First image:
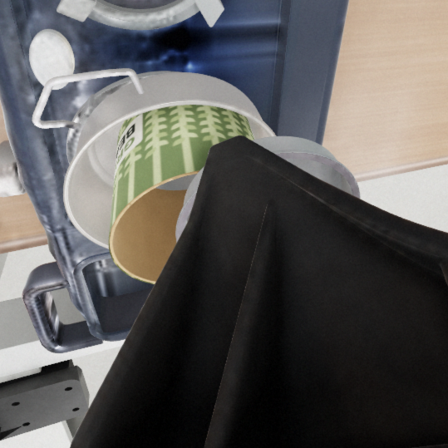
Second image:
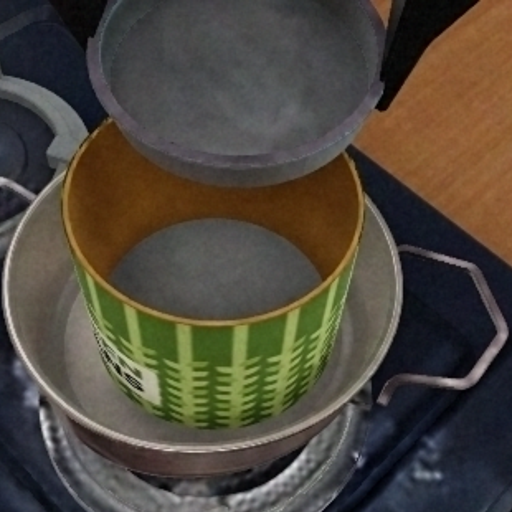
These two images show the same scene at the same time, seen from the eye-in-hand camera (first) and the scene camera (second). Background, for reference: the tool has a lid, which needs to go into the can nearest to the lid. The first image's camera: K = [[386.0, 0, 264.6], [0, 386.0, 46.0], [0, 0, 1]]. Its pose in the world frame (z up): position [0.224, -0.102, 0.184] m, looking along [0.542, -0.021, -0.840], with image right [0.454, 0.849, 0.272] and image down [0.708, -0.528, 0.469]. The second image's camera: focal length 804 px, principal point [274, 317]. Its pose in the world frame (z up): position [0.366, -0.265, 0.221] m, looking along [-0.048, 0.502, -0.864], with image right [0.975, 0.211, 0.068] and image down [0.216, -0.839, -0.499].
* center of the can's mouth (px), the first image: [198, 231]
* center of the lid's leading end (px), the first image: [265, 197]
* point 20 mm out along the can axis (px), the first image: [206, 284]
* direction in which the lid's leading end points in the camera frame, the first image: [-0.21, -0.48, 0.85]
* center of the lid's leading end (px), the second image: [240, 81]
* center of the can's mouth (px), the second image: [215, 195]
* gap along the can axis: 4 mm
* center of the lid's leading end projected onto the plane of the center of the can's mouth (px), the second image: [239, 95]
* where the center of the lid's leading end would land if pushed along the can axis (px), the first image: [262, 188]

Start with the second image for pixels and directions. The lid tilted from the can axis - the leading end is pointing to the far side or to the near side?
far side

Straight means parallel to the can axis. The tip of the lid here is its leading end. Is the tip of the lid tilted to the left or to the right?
The tip is tilted to the right.

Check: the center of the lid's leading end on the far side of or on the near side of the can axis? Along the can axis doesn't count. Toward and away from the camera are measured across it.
far side

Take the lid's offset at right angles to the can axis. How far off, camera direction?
29 mm too far from the camera.

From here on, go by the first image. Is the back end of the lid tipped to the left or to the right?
left

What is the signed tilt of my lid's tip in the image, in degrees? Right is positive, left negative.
4°
